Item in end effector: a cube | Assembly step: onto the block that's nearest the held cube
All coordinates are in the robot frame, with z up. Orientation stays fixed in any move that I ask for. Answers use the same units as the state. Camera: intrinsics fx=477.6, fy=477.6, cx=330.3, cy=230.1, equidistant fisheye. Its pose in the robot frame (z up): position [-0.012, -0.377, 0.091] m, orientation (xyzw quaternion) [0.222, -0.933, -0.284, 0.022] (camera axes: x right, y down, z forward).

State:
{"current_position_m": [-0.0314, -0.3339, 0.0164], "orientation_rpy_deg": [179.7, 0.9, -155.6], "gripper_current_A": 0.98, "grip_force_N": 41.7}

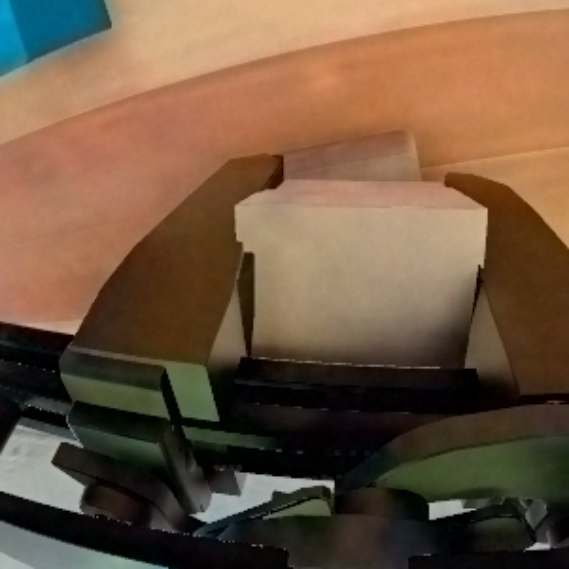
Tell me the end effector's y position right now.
-0.3339
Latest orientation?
[179.7, 0.9, -155.6]
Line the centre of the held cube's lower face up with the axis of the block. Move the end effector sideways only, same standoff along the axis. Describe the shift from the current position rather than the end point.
[0.0019, 0.0007, 0.0000]
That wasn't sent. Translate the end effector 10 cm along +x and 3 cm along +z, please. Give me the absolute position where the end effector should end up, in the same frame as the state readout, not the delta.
[0.0686, -0.3339, 0.0464]
